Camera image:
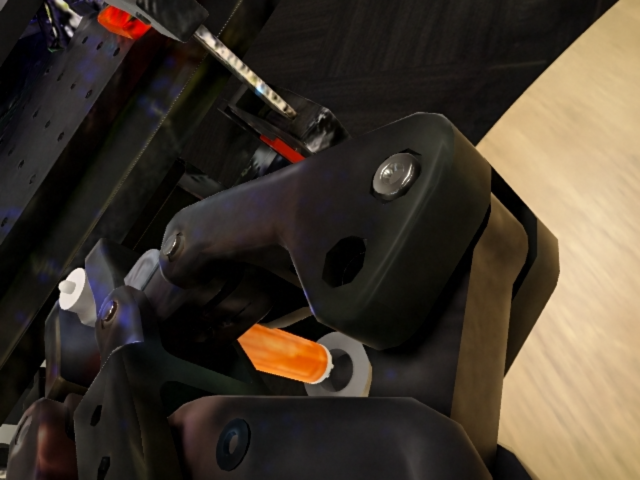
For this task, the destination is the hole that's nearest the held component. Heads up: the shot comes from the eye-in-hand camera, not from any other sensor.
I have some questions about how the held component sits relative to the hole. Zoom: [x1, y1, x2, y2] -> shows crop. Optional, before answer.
[190, 250, 360, 420]
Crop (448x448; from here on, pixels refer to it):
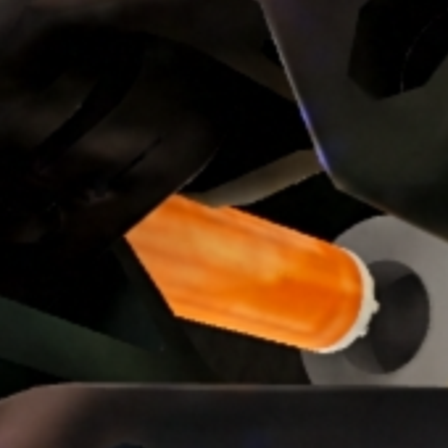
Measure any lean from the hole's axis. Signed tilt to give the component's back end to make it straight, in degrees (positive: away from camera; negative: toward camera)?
-1.9°
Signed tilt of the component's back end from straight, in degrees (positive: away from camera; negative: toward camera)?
+1.9°
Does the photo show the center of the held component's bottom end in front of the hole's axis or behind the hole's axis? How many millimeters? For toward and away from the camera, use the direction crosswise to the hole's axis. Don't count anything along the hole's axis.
5.5 mm behind
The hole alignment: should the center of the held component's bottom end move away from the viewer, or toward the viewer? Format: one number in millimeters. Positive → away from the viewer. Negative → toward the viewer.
-5.5
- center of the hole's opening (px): [381, 316]
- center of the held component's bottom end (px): [348, 305]
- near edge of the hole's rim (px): [427, 330]
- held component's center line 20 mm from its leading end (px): [269, 280]
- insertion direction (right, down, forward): [0.55, 0.37, 0.75]
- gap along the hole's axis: 1.6 mm
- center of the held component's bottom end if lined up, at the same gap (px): [375, 314]
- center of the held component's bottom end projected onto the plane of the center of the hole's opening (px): [353, 306]
